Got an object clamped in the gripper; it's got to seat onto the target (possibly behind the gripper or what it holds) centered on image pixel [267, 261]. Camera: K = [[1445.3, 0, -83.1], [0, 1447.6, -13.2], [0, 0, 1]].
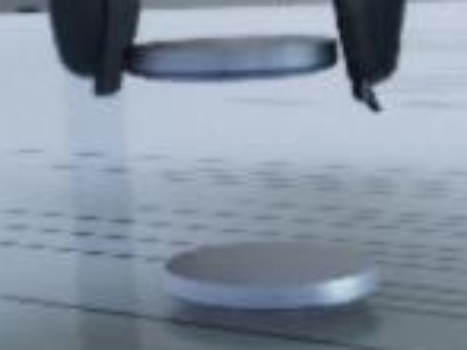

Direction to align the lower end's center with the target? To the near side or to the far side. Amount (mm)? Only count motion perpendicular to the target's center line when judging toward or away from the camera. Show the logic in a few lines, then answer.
Lower end at [230, 75], target at [267, 261]
Gap along the axis ≈ 18.2 mm
Pushed straight on, it lands at [241, 266]
Its miss has a component of 4.6 px to the near side
Scale that way ≈ 2.3 px/mm
Offset = 4.6 / 2.3 = 2.0 mm
Answer: 2.0 mm to the far side

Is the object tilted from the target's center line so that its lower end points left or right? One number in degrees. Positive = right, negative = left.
-1
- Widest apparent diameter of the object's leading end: 213 px
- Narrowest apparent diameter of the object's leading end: 16 px
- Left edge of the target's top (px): [161, 263]
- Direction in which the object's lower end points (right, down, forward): [0.05, 1.00, 0.01]
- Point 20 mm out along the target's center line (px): [255, 53]
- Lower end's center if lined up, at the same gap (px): [256, 72]
